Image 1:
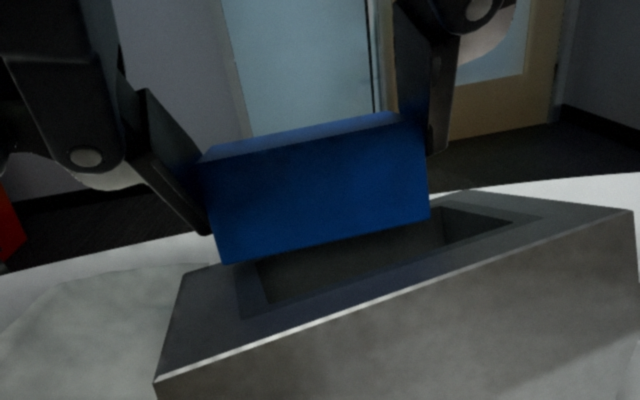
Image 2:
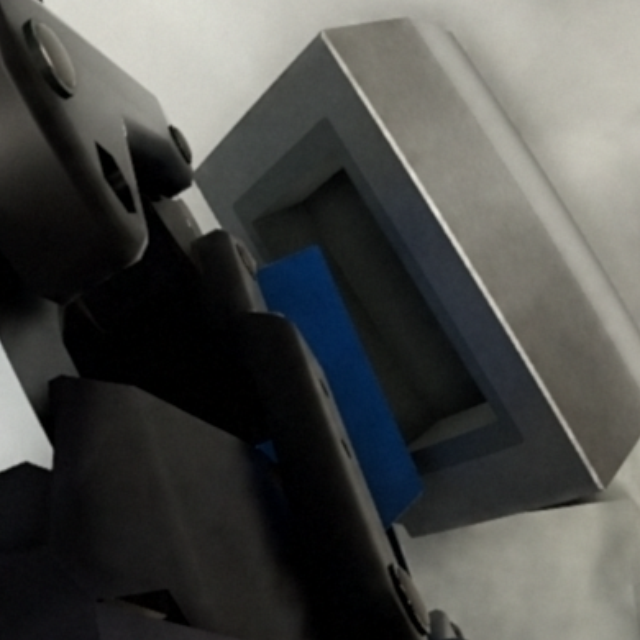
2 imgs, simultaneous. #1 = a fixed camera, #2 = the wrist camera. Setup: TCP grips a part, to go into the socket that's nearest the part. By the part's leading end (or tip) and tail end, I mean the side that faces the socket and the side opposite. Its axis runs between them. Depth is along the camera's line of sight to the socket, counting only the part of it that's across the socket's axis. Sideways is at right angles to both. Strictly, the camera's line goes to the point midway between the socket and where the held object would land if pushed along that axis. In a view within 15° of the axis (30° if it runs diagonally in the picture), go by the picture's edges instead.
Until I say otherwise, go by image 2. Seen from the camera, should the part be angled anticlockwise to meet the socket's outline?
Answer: Yes
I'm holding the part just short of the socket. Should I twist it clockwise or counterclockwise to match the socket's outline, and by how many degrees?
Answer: Counterclockwise, 10 degrees.
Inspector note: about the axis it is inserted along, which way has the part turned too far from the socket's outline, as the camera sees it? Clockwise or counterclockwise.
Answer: clockwise
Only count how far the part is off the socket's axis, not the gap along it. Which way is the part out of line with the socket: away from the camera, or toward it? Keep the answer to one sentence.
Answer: It is out of line away from the camera.
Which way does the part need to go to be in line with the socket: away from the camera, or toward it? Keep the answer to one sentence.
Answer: It needs to go toward the camera.
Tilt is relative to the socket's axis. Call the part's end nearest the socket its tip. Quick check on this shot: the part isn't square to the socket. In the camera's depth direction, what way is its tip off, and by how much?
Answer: Away from the camera, 9°
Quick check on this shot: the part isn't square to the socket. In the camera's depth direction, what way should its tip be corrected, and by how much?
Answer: Toward the camera, 9°
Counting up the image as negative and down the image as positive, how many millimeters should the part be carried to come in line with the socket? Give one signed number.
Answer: -8 mm
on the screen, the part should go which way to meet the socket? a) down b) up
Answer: b
